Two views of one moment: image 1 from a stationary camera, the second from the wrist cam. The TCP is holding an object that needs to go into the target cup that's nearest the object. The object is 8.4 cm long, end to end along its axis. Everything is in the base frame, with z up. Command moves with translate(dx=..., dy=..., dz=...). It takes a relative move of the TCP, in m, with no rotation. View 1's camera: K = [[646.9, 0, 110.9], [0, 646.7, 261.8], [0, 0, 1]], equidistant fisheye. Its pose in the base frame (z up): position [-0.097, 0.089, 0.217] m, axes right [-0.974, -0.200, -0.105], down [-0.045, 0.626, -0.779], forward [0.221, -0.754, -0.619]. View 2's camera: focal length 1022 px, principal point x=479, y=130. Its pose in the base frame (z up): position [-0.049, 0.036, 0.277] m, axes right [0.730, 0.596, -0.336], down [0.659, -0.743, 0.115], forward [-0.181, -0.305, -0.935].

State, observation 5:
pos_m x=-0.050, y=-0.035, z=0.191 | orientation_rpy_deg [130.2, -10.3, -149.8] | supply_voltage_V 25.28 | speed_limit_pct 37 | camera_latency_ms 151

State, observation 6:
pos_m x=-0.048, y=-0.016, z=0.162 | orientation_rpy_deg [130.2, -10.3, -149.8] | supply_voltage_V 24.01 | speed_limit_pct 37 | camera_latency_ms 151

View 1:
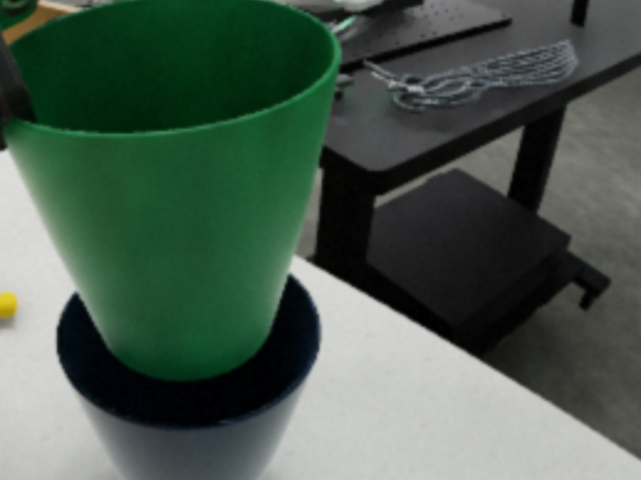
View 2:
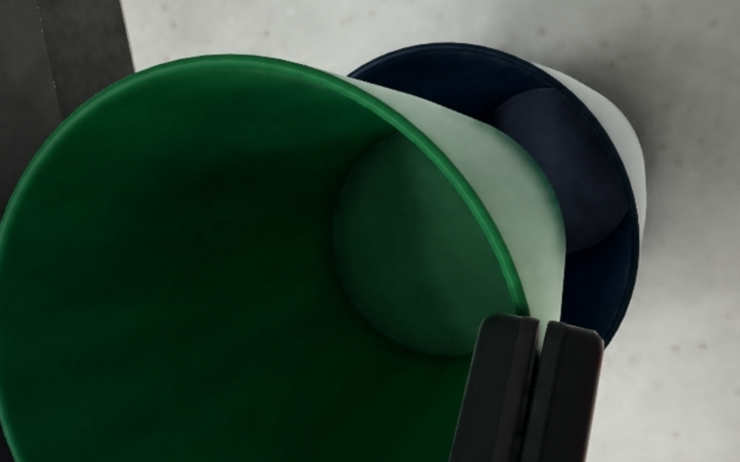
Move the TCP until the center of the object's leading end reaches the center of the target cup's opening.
translate(dx=-0.001, dy=0.000, dz=-0.003)
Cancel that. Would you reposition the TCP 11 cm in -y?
translate(dx=0.000, dy=-0.110, dz=0.000)
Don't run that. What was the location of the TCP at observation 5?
x=-0.050, y=-0.035, z=0.191
